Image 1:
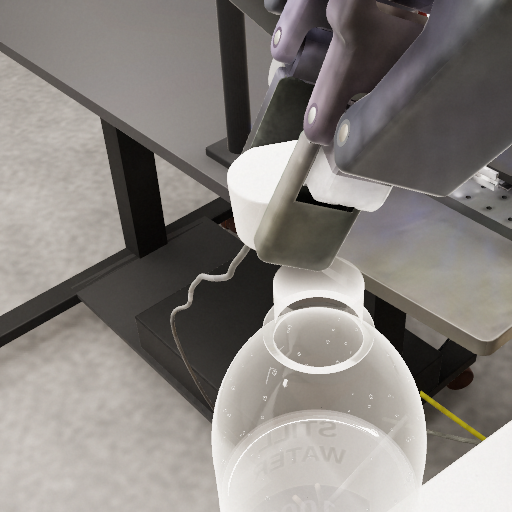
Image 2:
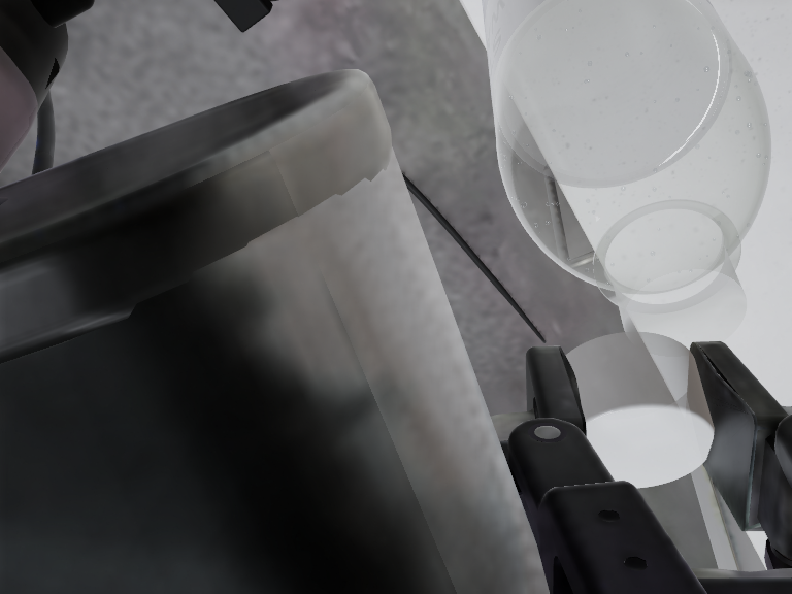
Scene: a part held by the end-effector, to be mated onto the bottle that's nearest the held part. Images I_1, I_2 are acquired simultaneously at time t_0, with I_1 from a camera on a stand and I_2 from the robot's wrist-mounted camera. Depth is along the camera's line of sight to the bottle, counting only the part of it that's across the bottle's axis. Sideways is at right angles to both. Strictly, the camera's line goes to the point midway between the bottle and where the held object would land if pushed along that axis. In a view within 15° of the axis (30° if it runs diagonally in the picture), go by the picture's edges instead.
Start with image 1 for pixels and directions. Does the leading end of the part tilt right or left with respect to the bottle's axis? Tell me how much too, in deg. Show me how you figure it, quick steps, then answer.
Leading end at (287,220)
10 mm back along its center line: (283,192)
If it were straight, that would be at (286,191)
The difference has a component of 2.8 px left
At about 3.63 px/mm, that's 2.8 / 3.63 = 0.8 mm
Its rear end leans asin(0.8 / 10) = 5° that way, so its leading end points right
=> 5° right
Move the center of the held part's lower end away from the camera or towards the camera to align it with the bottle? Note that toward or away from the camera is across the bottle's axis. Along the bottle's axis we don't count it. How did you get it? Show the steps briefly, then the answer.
Image 1: leading end at (287,220), bottle at (318,326)
Image 2: leading end at (623,378), bottle at (666,263)
Let g be the gap along the axis, d the offset away from image 1's camera, and s the offset to the right in image 1
s ≈ -8.5 mm
In image 1 it looks 30.1 mm out along the axis: 0.7 g + 0.72 d + 0.02 s = 30.1
In image 2 it looks 20.2 mm out along the axis: 0.67 g - 0.4 d - 0.62 s = 20.2
Solving: g = 30.0 mm, d = 12.9 mm
=> towards
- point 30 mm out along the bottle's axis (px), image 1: (318,249)
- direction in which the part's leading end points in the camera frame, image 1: [0.13, 0.75, 0.65]
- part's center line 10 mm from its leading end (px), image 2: (630,417)
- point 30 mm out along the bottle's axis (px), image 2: (698,357)
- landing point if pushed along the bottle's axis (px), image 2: (601,284)
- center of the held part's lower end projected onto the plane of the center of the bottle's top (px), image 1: (289,297)
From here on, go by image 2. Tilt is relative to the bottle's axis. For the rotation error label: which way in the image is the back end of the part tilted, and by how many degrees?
Left, 2°
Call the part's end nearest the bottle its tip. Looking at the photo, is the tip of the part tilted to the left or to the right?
To the right.
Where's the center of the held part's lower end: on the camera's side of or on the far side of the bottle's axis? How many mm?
1.1 mm to the far side
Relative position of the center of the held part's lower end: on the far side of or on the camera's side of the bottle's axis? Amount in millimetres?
1.1 mm to the far side
